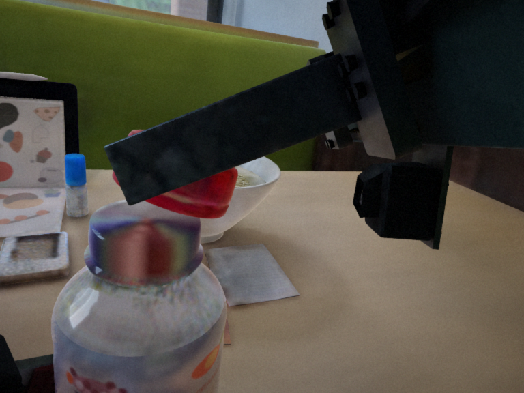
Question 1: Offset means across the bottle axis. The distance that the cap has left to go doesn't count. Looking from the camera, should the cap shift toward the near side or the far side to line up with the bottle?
Near side
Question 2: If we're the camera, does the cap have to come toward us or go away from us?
toward us
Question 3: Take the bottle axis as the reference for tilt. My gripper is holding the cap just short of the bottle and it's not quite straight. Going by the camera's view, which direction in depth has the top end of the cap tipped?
Away from the camera
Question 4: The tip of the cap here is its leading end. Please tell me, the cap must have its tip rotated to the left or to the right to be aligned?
To the right.
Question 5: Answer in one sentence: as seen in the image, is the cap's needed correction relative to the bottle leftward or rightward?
Its needed correction is leftward.
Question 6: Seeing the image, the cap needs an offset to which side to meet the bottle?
The left
